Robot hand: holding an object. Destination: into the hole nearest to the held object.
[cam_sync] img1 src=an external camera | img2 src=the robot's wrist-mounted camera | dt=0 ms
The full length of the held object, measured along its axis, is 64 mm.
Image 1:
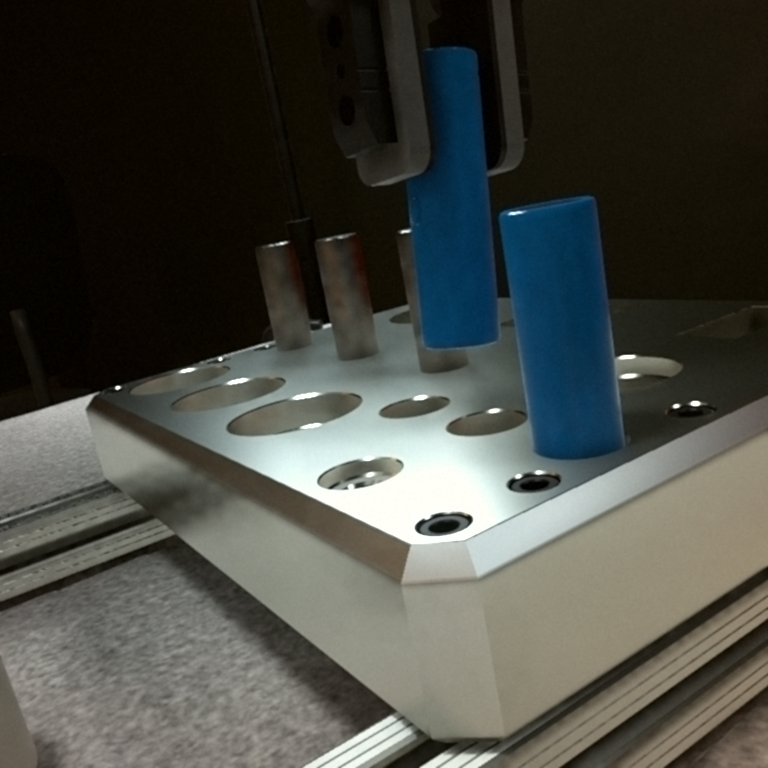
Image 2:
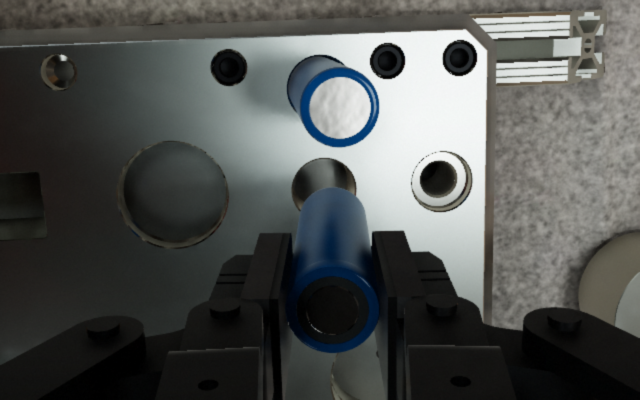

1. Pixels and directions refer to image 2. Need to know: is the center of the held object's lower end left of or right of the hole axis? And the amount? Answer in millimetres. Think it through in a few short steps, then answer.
Leading end at (332, 218), hole at (324, 189)
Gap along the axis ≈ 18.9 mm
Pushed straight in, it lands at (325, 202)
Its miss has a component of 1.7 px right
Scale that way ≈ 3.36 px/mm
Offset = 1.7 / 3.36 = 0.5 mm
So: Right, 0.5 mm
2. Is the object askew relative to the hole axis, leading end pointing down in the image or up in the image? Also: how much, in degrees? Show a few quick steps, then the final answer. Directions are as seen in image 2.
Leading end at (332, 218)
50 mm back along its center line: (332, 284)
If it were straight, that would be at (359, 278)
The difference has a component of 5.7 px down in the image
At about 4.58 px/mm, that's 5.7 / 4.58 = 1.2 mm
Its tail end leans asin(1.2 / 50) = 1° that way, so its leading end points up in the image
So: Up, 1°
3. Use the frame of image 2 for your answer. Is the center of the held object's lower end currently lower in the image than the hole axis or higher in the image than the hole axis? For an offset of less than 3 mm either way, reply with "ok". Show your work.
Leading end at (332, 218), hole at (324, 189)
Gap along the axis ≈ 18.9 mm
Pushed straight in, it lands at (325, 202)
Its miss has a component of 12.8 px down in the image
Scale that way ≈ 3.29 px/mm
Offset = 12.8 / 3.29 = 3.9 mm
So: Lower
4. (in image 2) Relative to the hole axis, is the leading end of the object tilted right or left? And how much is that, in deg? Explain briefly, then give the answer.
Leading end at (332, 218)
50 mm back along its center line: (332, 284)
If it were straight, that would be at (359, 278)
The difference has a component of 26.3 px left
At about 4.79 px/mm, that's 26.3 / 4.79 = 5.5 mm
Its tail end leans asin(5.5 / 50) = 6° that way, so its leading end points right
So: Right, 6°
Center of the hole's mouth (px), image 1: (486, 422)
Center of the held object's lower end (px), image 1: (461, 344)
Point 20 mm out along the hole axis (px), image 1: (472, 339)
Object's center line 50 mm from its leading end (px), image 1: (441, 121)
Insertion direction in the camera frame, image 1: [0.19, 0.95, 0.23]
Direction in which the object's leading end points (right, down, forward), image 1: [0.11, 0.98, 0.16]
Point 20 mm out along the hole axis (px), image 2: (331, 205)
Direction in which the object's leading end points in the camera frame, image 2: [0.02, -0.25, 0.97]
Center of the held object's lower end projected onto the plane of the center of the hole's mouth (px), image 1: (474, 420)
